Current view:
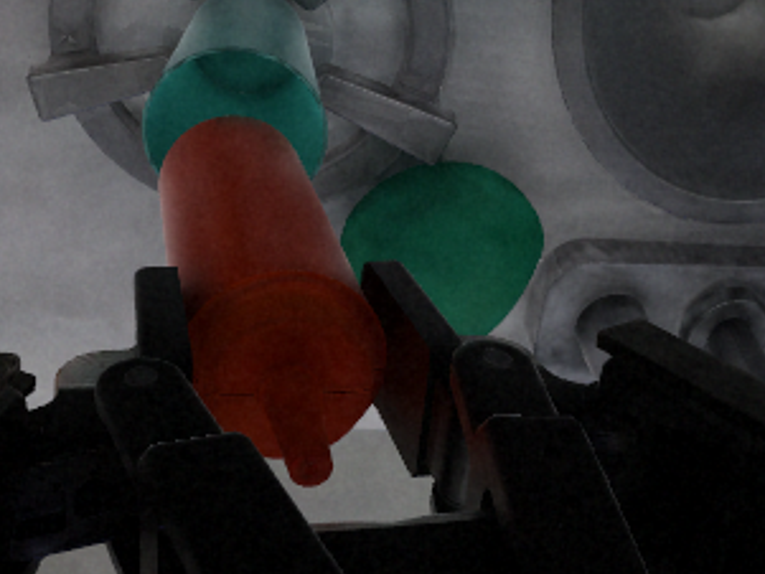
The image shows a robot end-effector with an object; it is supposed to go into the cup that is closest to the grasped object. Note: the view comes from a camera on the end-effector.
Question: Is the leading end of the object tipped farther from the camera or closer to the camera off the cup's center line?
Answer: farther

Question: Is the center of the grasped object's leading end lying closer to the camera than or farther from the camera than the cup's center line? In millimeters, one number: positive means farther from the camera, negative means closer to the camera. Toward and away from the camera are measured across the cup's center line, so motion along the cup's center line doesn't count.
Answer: 1.8

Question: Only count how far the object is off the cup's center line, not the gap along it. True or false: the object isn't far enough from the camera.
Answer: False

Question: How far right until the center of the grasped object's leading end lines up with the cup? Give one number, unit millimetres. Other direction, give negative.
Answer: -0.8

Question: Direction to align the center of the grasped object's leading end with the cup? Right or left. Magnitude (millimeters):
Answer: left, 0.8 mm

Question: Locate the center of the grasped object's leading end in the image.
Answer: (230, 183)

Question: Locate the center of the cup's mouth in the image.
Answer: (234, 134)

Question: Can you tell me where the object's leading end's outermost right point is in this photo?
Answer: (301, 189)

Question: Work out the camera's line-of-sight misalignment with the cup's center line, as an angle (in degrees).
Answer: 27 deg

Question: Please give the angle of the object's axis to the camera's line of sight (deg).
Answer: 22 deg

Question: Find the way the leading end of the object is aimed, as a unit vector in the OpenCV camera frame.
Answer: [-0.01, -0.42, 0.91]

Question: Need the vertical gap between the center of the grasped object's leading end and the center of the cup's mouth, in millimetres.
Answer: 22.6 mm

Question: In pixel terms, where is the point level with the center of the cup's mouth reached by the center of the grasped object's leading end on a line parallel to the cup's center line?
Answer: (236, 141)
